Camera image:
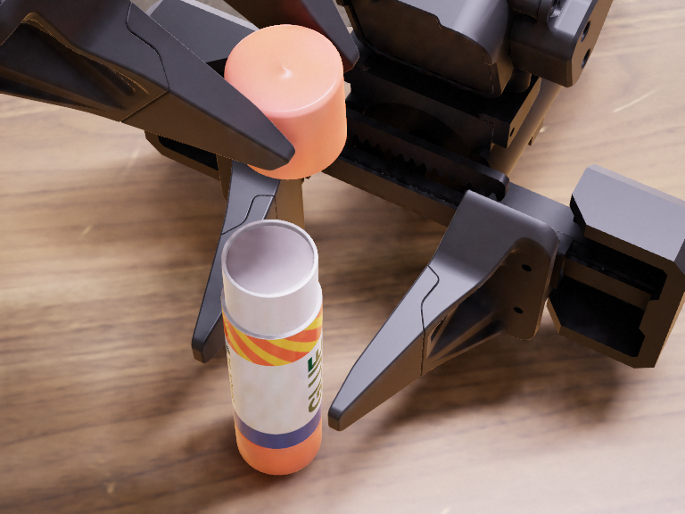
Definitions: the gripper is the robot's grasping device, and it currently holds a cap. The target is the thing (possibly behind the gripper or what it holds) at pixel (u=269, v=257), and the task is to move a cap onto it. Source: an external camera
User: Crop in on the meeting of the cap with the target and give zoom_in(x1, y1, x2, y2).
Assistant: zoom_in(90, 0, 500, 410)
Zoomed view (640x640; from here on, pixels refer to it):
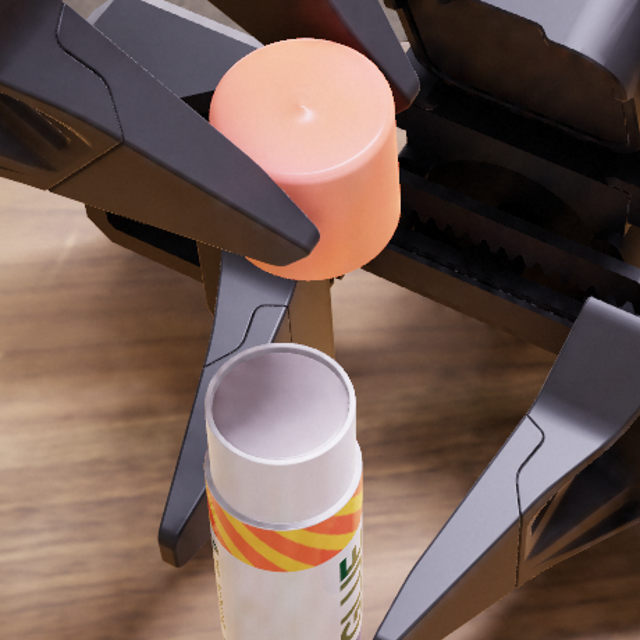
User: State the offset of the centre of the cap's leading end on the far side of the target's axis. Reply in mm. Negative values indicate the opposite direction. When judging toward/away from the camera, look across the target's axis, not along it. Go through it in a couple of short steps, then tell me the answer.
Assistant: Bottom at (312,207), target at (280,401)
Gap along the axis ≈ 30.3 mm
Pushed straight on, it lands at (315,328)
Its miss has a component of 71.9 px further from the camera
Scale that way ≈ 4.85 px/mm
Offset = 71.9 / 4.85 = 14.8 mm
Answer: 14.8
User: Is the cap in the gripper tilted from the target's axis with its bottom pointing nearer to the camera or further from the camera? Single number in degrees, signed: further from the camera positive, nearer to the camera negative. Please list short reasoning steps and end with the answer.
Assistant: Bottom at (312,207)
20 mm back along its center line: (303,127)
If it were straight, that would be at (310,116)
The difference has a component of 9.5 px nearer to the camera
At about 4.97 px/mm, that's 9.5 / 4.97 = 1.9 mm
Its top leans asin(1.9 / 20) = 5° that way, so its bottom points further from the camera
Answer: 5
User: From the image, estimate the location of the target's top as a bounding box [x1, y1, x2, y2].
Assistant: [205, 342, 355, 464]
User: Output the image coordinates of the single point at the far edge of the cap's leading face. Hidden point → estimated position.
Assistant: (308,137)
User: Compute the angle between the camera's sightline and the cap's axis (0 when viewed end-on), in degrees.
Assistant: 36
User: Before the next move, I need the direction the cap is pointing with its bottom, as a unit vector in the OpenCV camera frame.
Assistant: [0.03, 0.51, 0.86]
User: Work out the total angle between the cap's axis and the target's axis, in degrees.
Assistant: 6
